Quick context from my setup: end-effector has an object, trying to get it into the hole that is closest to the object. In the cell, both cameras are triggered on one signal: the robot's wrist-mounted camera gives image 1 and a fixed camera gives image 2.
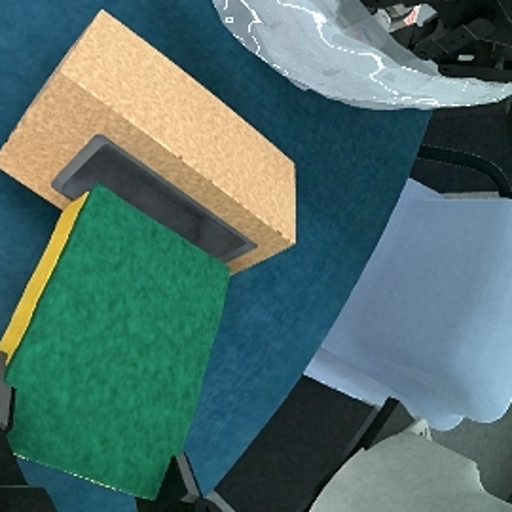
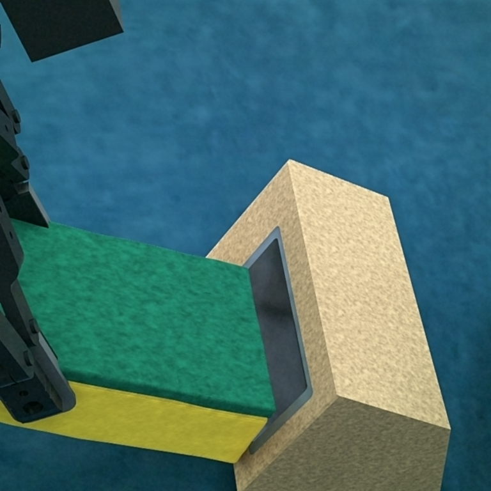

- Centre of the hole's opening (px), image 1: (153, 216)
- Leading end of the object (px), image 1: (146, 238)
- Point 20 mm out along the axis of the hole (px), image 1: (142, 256)
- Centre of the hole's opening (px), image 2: (263, 338)
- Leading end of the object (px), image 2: (244, 364)
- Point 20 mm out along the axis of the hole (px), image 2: (218, 324)
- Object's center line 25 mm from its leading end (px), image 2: (183, 351)
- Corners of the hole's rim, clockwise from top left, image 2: (277, 235), (307, 388), (249, 446), (225, 294)
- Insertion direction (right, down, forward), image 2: [0.83, 0.29, 0.47]
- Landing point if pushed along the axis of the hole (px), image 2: (250, 366)
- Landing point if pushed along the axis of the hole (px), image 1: (148, 233)
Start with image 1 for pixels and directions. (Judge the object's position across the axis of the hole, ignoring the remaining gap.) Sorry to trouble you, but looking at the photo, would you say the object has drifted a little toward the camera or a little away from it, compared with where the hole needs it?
away
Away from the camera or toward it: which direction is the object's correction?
Toward the camera.
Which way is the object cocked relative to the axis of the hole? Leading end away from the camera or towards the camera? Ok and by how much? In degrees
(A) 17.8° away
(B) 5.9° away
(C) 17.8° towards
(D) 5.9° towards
D
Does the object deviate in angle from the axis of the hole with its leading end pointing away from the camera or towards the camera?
Towards
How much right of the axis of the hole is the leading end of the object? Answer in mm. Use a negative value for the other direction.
0
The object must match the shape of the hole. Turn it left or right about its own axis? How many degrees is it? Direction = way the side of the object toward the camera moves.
1.5° right
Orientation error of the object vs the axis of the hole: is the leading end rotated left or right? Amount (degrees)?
2.9° right
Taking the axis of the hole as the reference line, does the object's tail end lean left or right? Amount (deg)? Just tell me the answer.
2.9° left
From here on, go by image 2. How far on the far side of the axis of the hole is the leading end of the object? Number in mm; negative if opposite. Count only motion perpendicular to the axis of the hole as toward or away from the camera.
3
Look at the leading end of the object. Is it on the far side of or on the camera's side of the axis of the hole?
Far side
